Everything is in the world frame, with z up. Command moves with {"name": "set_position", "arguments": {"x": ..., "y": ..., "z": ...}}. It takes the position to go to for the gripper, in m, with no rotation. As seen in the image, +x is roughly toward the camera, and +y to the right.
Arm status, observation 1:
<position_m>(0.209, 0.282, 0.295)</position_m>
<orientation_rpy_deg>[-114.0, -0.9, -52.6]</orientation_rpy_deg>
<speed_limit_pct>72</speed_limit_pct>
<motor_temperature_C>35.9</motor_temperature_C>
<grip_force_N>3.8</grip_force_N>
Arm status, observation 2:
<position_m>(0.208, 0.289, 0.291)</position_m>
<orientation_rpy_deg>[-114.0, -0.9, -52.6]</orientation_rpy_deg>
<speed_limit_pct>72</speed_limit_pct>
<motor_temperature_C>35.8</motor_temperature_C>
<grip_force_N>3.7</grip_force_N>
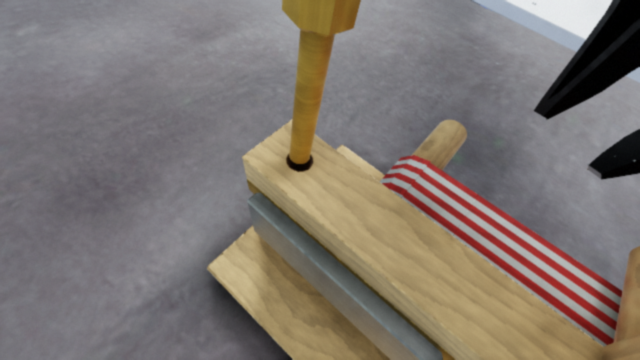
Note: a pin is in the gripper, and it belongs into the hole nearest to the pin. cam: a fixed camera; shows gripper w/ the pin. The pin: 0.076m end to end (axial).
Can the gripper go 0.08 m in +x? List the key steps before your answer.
Now at (0.208, 0.289, 0.291)
Move by (0.080, 0.000, 0.000)
x: 0.208 + 0.080 = 0.288
y: 0.289 + 0.000 = 0.289
z: 0.291 + 0.000 = 0.291
Answer: {"name": "set_position", "arguments": {"x": 0.288, "y": 0.289, "z": 0.291}}

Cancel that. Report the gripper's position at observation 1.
(0.209, 0.282, 0.295)

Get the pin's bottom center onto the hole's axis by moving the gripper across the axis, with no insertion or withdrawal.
{"name": "set_position", "arguments": {"x": 0.208, "y": 0.289, "z": 0.291}}

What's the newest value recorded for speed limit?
72%
